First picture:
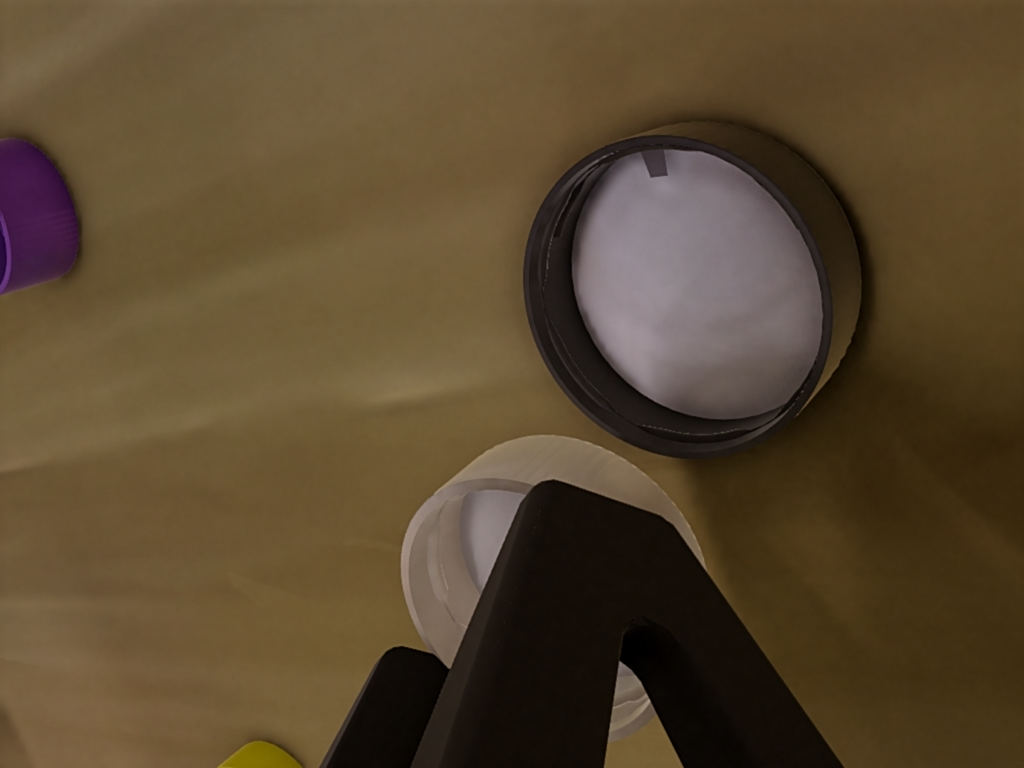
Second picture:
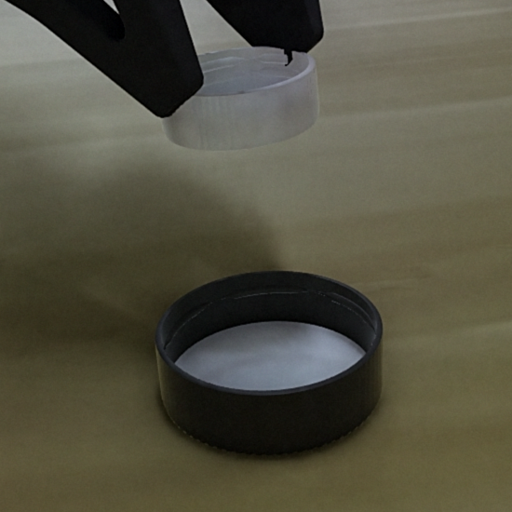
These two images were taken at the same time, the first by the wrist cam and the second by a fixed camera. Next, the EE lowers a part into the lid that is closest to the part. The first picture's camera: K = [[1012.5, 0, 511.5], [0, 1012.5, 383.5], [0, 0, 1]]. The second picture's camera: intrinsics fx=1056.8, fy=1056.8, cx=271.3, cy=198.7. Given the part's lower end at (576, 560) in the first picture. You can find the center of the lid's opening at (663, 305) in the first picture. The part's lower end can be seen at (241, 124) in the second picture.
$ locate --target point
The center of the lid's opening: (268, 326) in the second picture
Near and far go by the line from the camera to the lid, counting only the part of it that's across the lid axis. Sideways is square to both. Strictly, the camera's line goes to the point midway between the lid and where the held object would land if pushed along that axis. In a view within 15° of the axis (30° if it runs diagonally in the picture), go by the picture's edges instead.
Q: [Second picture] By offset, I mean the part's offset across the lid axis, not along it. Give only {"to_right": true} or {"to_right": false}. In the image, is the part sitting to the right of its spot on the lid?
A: {"to_right": false}
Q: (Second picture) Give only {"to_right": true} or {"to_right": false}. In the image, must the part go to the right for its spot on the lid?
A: {"to_right": true}
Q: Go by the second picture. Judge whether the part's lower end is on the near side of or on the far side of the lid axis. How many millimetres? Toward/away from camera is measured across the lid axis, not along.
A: 18.3 mm to the far side
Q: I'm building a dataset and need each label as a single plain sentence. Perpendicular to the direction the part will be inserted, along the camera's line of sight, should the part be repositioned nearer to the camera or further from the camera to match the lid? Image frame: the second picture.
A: It should be repositioned nearer to the camera.
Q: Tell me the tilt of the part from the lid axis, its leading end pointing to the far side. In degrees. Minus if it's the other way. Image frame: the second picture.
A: -2
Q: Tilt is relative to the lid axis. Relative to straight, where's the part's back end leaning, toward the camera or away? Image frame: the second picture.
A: It's leaning away from the camera.
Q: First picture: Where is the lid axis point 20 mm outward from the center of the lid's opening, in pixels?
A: (589, 354)
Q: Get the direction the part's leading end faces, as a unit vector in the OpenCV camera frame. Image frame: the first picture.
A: [0.48, -0.38, 0.79]
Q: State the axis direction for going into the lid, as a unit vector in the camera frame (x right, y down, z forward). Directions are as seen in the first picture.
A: [0.54, -0.34, 0.77]
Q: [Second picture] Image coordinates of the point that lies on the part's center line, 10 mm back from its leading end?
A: (235, 74)
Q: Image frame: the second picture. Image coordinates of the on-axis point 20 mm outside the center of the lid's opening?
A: (263, 232)
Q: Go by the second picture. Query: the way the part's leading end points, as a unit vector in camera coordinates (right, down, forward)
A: [0.10, 0.91, 0.40]
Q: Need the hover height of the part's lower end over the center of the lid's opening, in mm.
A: 34.2
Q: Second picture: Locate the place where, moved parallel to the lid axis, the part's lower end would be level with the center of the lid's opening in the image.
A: (251, 279)
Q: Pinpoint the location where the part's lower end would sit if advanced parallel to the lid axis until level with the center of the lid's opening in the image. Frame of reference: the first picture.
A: (703, 438)
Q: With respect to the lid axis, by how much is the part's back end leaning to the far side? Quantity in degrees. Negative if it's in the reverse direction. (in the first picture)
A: -1
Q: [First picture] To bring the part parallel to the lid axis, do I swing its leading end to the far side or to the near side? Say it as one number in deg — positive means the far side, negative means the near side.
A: -1
